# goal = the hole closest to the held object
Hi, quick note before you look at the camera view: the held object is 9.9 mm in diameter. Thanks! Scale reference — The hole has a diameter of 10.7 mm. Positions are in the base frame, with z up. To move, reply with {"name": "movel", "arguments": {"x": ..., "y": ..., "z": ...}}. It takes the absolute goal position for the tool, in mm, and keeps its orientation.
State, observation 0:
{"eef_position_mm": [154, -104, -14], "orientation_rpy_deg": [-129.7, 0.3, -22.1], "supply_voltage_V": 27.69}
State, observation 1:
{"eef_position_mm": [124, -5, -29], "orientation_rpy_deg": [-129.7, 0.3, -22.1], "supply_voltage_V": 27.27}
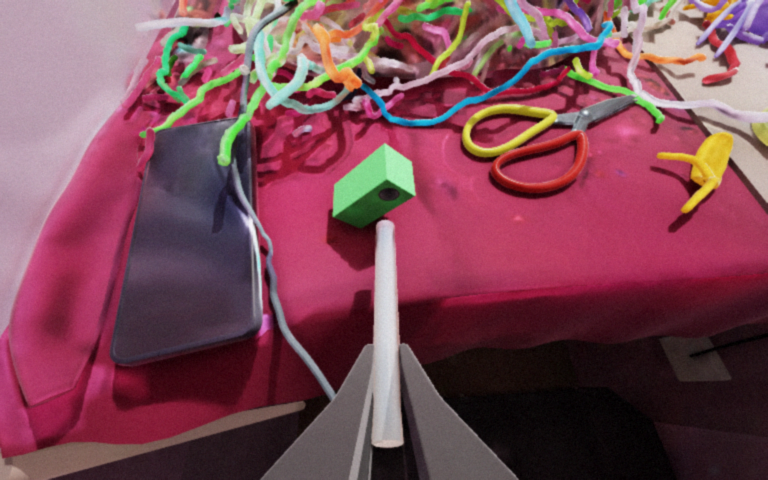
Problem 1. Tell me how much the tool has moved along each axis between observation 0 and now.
[-30, 99, -15]
